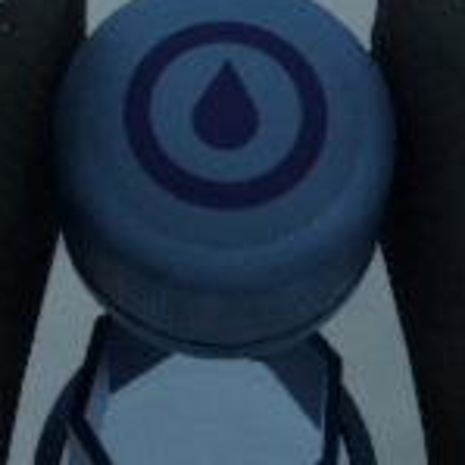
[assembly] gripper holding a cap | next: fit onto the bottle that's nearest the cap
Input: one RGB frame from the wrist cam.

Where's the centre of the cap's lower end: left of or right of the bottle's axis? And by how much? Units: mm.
Right, 0.3 mm
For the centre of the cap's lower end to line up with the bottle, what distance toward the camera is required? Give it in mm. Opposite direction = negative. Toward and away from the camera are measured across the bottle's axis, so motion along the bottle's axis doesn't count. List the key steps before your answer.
Leading end at (220, 182), bottle at (208, 387)
Gap along the axis ≈ 11.8 mm
Pushed straight on, it lands at (216, 269)
Its miss has a component of 117.8 px away from the camera
Scale that way ≈ 9.63 px/mm
Offset = 117.8 / 9.63 = 12.2 mm
Answer: 12.2
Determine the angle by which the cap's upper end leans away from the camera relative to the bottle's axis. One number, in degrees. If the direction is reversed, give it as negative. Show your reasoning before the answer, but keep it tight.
If it were straight, the cap would be seen about 43° from end-on
It's seen about 27° from end-on
Its upper end leans 43 - 27 = 16° toward the camera, so its leading end points away from the camera
Answer: -16
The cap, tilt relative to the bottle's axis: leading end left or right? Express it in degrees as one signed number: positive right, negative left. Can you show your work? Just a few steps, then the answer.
Leading end at (220, 182)
10 mm back along its center line: (224, 128)
If it were straight, that would be at (223, 102)
The difference has a component of 1.5 px right
At about 10.86 px/mm, that's 1.5 / 10.86 = 0.1 mm
Its upper end leans asin(0.1 / 10) = 1° that way, so its leading end points left
Answer: -1
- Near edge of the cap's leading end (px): (212, 361)
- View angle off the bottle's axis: 35°
